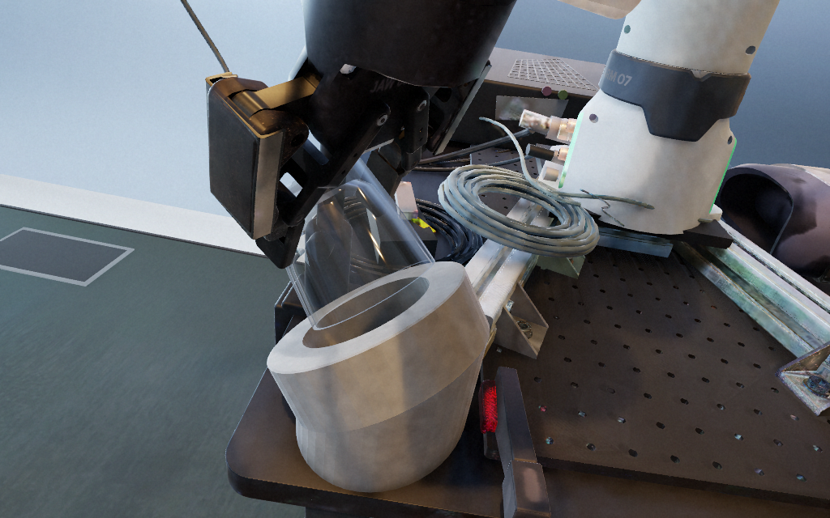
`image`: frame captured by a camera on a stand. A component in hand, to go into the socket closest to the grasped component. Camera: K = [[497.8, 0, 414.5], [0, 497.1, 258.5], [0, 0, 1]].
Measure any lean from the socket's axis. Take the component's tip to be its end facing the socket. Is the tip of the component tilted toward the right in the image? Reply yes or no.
yes
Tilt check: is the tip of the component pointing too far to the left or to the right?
right
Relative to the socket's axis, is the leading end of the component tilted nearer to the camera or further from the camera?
Nearer
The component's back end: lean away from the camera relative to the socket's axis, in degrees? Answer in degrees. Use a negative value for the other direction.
6
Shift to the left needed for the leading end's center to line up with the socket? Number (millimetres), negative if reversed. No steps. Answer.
8.4
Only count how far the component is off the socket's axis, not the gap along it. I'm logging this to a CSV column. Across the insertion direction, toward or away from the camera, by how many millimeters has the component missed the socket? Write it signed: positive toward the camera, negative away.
10.5
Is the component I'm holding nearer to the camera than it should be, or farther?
It's nearer than it should be.
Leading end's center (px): (374, 292)
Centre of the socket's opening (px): (366, 309)
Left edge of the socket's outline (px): (302, 341)
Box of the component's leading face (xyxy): [313, 259, 435, 330]
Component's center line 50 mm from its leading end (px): (329, 214)
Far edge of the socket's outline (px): (359, 294)
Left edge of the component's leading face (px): (312, 327)
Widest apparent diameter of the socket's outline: 140 px
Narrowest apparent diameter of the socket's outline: 37 px
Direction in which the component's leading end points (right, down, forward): [0.48, 0.87, 0.12]
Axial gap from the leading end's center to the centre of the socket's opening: 9.5 mm
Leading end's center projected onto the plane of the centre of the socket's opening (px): (381, 307)
